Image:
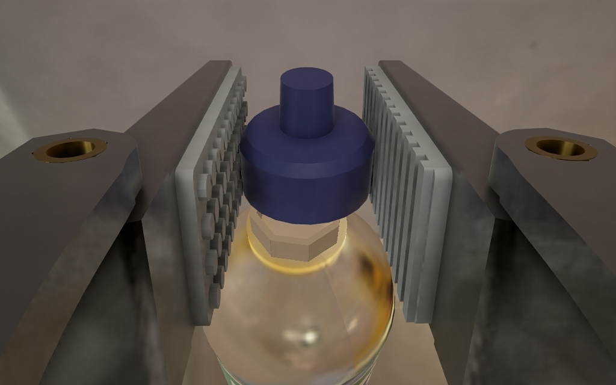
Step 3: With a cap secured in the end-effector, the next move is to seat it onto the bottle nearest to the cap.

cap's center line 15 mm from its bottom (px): (306, 114)
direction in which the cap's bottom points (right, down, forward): [0.00, 0.79, 0.61]
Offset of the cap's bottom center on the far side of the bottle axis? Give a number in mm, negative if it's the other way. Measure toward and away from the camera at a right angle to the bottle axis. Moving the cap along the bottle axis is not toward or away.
0.2
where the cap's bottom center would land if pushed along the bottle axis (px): (306, 204)
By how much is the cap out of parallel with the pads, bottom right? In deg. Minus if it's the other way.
0
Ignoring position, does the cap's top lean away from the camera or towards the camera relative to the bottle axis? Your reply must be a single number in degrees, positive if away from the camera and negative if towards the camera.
16
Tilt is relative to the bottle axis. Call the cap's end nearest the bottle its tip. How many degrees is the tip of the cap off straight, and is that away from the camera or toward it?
16°, toward the camera
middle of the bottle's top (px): (297, 204)
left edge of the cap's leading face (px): (242, 182)
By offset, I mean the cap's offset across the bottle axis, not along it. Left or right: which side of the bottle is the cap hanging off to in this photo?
right
